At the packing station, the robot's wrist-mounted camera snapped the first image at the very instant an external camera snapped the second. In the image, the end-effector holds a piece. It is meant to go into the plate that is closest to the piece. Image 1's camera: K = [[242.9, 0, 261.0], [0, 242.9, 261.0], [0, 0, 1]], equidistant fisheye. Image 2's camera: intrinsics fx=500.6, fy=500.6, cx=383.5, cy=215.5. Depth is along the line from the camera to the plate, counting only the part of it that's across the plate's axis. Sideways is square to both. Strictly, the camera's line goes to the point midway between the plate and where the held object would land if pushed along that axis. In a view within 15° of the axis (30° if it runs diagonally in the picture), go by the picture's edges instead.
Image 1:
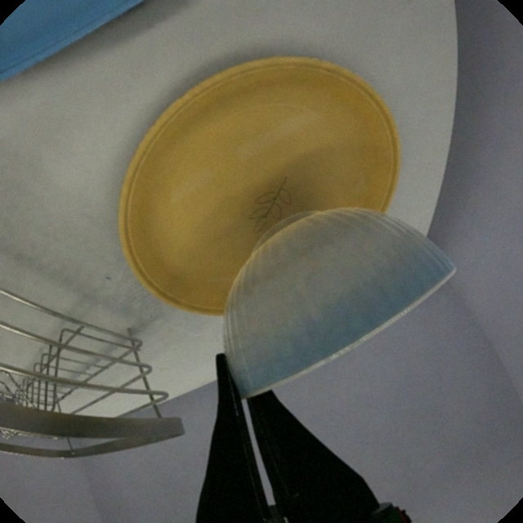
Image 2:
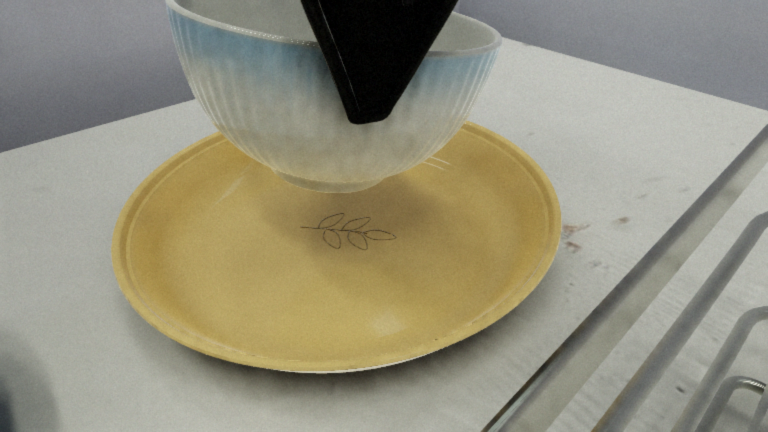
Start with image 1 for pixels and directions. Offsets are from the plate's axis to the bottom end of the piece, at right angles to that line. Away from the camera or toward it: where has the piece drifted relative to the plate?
Toward it
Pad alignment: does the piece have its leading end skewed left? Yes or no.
yes
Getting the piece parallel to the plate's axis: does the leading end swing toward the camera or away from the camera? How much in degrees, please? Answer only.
away, 10 degrees
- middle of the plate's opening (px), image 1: (286, 225)
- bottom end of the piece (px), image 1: (291, 241)
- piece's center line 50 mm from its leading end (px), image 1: (338, 320)
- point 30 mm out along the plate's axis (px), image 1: (310, 258)
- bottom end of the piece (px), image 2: (328, 166)
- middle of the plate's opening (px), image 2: (340, 191)
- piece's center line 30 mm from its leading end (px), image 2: (334, 98)
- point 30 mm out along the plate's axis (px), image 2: (334, 132)
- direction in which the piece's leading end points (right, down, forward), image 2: [-0.13, 0.85, 0.50]
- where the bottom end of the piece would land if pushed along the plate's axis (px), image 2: (332, 201)
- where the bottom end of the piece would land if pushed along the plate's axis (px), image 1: (277, 221)
